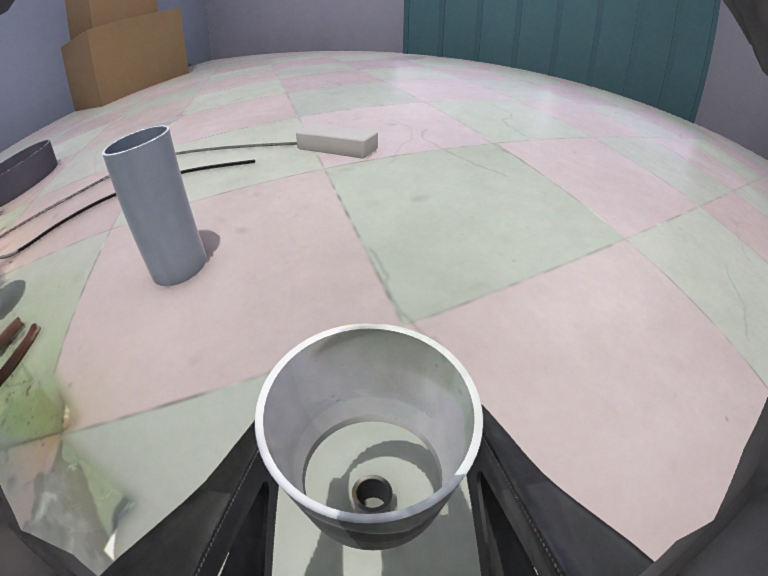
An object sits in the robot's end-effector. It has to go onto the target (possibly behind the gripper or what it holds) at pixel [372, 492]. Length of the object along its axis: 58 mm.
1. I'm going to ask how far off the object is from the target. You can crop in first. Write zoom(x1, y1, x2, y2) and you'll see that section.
zoom(260, 346, 490, 576)
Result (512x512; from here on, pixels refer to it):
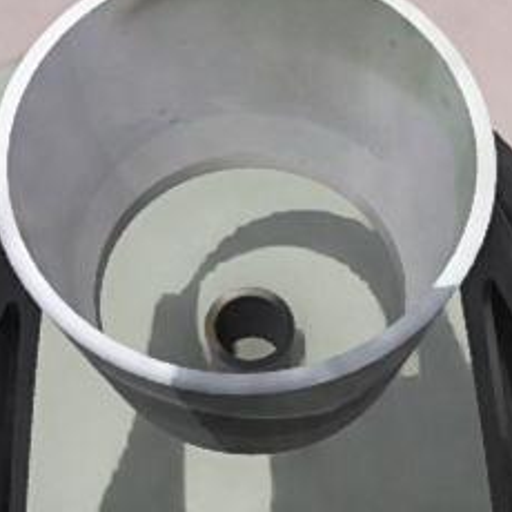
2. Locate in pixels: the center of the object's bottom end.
[250, 299]
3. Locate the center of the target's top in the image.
[249, 326]
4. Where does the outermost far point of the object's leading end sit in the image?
[241, 159]
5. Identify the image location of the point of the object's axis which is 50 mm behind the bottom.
[242, 173]
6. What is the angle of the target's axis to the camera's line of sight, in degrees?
15.5°
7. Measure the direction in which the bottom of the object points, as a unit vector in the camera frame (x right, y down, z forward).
[-0.01, 0.73, 0.68]
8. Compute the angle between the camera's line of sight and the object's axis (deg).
16.8°
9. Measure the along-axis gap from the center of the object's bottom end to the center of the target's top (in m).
0.0290 m
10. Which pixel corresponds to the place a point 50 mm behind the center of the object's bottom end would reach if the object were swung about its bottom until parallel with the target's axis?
[242, 168]
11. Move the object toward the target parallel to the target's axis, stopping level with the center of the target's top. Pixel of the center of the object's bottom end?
[253, 341]
